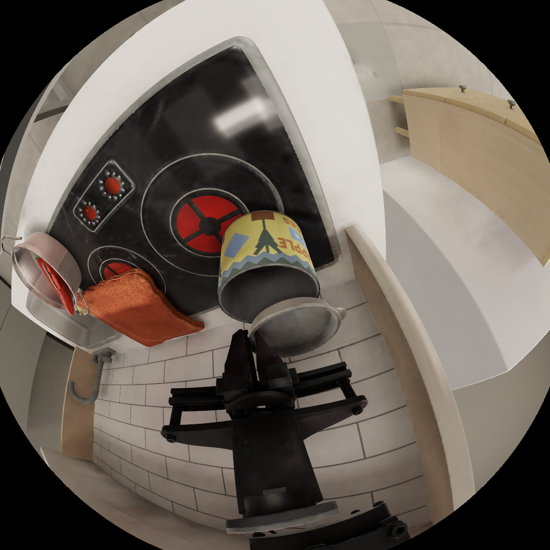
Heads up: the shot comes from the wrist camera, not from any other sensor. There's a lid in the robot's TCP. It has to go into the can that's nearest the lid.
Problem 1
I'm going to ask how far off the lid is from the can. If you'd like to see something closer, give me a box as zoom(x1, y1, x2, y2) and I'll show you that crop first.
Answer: zoom(170, 170, 400, 400)
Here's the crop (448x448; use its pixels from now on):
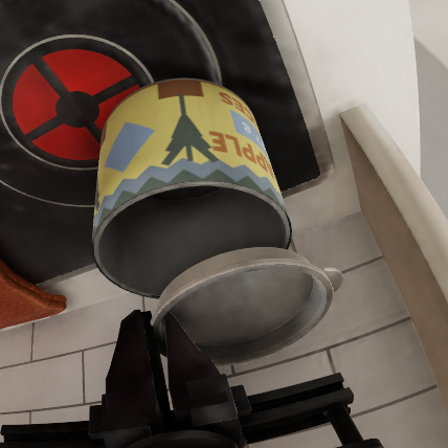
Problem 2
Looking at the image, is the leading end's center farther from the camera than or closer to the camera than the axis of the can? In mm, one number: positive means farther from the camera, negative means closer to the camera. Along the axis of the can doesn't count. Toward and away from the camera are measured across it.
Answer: 25
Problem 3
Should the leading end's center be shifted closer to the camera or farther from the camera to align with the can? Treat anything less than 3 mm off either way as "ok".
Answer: Closer
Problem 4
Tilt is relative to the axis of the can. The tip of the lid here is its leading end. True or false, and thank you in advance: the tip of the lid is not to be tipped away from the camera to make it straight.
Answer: True
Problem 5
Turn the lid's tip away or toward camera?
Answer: toward
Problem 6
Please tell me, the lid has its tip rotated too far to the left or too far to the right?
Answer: Too far to the left.
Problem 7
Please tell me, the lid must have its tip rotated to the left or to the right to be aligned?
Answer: To the right.
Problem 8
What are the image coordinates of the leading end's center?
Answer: (237, 301)
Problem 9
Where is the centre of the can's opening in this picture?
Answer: (193, 252)
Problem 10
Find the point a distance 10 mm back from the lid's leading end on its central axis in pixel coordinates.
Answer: (244, 325)
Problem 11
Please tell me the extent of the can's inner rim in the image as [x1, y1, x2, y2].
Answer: [99, 187, 284, 297]
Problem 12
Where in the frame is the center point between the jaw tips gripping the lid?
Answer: (158, 335)
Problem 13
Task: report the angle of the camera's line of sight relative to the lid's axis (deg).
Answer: 58 deg
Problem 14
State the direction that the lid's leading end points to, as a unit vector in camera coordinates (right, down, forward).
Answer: [-0.19, -0.66, 0.73]
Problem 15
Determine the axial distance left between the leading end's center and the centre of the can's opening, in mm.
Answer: 7 mm
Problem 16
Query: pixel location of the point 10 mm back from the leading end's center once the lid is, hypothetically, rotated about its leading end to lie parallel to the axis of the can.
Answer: (242, 326)
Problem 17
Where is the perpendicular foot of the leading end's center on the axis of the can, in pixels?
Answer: (196, 271)
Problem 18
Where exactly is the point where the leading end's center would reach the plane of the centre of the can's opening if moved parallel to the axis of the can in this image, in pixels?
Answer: (234, 284)
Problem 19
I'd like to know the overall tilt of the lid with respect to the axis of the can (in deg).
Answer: 7 deg
